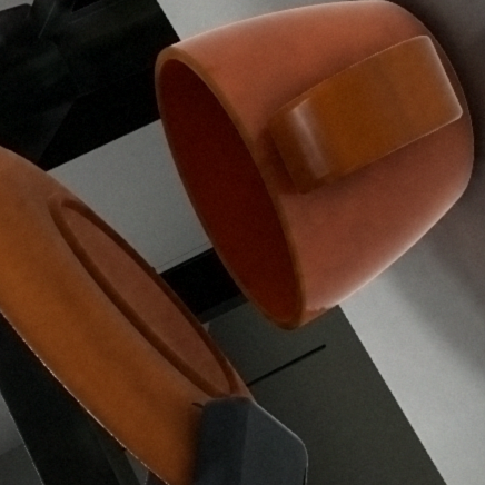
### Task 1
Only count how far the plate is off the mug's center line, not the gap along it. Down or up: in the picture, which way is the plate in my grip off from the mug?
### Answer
down
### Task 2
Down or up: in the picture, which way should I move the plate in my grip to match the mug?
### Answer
up
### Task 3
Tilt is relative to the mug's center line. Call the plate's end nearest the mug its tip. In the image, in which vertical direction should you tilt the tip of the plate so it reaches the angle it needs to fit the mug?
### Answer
Down
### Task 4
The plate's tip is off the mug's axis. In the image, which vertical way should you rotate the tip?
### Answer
Down
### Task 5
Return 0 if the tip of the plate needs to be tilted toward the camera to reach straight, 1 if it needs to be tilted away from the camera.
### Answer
1
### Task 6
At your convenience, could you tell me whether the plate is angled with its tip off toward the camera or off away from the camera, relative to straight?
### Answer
Toward
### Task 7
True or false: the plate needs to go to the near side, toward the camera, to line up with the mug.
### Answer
False
